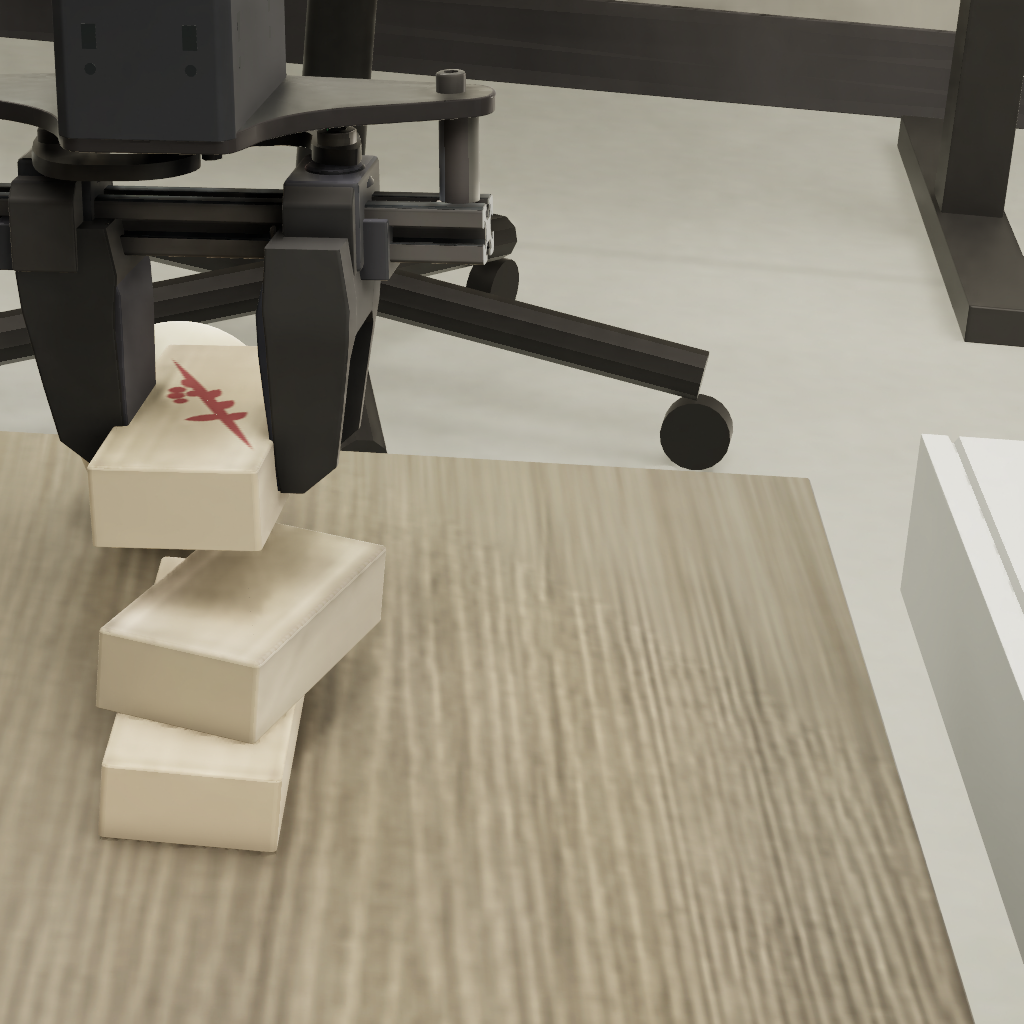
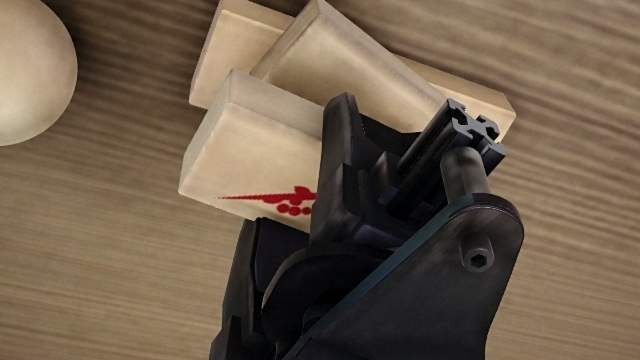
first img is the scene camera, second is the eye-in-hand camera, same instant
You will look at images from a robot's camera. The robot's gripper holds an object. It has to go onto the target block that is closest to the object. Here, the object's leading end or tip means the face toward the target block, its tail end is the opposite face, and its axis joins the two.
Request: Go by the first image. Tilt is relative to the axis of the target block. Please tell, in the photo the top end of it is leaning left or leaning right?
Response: left
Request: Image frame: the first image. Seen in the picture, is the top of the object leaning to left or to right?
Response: left
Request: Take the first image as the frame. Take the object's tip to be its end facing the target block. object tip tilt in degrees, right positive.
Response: 7
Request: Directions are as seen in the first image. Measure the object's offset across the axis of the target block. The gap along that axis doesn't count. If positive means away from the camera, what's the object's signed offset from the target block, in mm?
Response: +13.1 mm
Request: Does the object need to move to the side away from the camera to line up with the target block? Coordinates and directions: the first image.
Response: No
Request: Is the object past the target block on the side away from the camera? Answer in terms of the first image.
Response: Yes
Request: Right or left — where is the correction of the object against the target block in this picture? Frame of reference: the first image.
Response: Right
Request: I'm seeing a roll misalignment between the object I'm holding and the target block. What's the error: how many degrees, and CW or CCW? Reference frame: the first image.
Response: 11° CCW
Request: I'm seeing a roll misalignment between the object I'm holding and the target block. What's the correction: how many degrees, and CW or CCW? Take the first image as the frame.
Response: 11° CW
